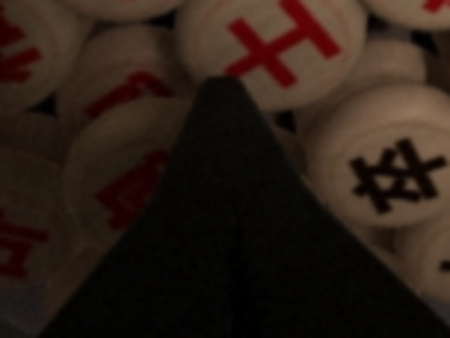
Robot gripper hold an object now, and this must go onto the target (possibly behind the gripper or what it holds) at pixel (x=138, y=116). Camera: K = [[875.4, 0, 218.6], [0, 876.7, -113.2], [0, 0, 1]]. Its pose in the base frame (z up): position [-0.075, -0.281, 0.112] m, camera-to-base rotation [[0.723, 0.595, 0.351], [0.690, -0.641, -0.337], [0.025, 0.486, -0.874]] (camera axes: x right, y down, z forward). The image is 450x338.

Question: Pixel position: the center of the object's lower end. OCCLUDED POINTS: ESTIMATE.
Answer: (160, 164)

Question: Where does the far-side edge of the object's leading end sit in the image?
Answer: (155, 231)

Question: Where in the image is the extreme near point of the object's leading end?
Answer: (165, 91)

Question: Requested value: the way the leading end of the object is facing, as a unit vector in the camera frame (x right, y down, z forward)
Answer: [-0.01, -0.38, 0.93]

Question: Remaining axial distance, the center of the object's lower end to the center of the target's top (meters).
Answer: 0.009 m

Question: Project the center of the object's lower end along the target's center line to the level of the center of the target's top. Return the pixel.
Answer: (162, 118)

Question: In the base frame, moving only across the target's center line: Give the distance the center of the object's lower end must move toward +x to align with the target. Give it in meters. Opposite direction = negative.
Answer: -0.003

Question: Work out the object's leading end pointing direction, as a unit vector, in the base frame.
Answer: [0.09, -0.08, -0.99]

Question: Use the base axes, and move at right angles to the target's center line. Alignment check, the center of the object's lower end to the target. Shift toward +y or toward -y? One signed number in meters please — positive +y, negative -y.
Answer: -0.002

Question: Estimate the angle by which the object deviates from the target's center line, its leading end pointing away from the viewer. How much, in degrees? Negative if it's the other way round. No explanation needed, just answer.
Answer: +7

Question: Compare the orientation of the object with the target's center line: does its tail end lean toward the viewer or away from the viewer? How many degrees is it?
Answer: toward, 7°

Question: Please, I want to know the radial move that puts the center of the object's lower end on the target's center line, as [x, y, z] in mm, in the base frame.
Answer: [-2.9, -2.1, 0.0]

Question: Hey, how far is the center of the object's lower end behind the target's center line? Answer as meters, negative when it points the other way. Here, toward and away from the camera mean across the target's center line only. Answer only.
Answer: 0.000

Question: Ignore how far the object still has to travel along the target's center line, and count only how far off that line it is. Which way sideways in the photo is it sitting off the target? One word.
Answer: right

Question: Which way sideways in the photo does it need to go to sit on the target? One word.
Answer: left

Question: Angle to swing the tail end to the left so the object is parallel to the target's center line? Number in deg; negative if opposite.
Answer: -1
